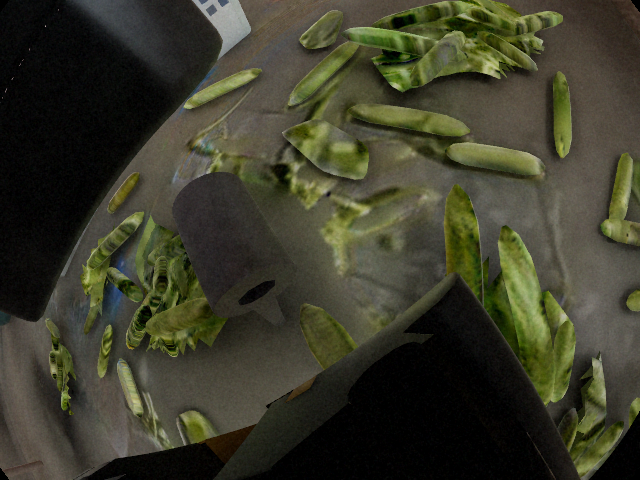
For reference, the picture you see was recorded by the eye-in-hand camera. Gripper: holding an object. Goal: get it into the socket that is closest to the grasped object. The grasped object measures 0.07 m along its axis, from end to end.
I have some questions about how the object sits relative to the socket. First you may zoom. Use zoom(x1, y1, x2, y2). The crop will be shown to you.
zoom(180, 230, 350, 400)
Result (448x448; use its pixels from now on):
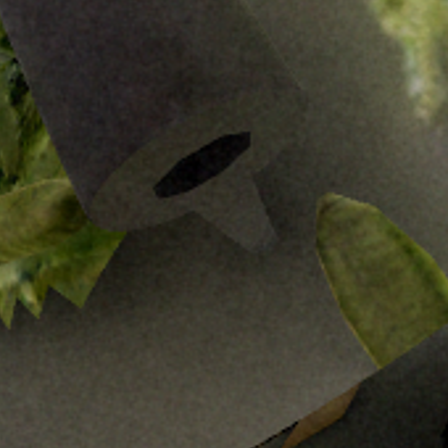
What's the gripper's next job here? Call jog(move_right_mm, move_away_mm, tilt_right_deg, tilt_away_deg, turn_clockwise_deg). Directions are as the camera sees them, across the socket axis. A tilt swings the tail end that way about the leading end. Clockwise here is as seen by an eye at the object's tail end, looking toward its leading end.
jog(-10.7, -6.3, -1, -1, 0)
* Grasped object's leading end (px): (322,196)
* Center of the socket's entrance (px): (202,166)
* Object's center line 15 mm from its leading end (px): (390,294)
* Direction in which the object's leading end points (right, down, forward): [-0.57, -0.75, 0.34]
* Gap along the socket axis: 10 mm
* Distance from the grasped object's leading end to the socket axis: 12 mm
